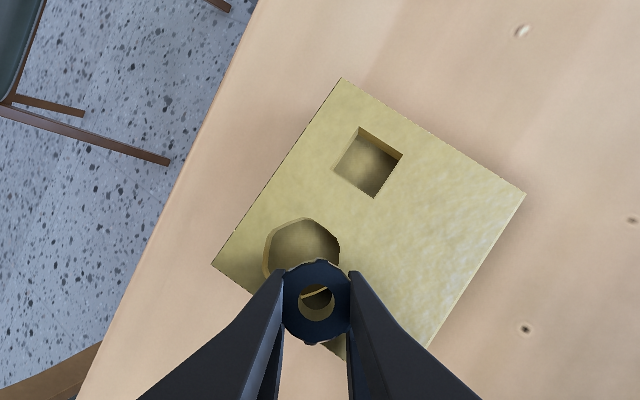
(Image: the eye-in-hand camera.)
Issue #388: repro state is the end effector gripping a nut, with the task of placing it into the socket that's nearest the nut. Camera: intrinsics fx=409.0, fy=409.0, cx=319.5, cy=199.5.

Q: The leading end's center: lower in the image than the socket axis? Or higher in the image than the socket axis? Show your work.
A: Leading end at (316, 293), socket at (300, 257)
Gap along the axis ≈ 2.0 mm
Pushed straight in, it lands at (316, 292)
Its miss has a component of 34.9 px toward the bottom of the picture
Scale that way ≈ 3.38 px/mm
Offset = 34.9 / 3.38 = 10.3 mm
Answer: lower
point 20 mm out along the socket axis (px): (292, 259)
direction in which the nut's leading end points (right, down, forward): [-0.01, 0.08, 1.00]
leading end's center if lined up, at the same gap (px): (300, 257)
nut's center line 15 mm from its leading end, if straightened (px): (312, 300)
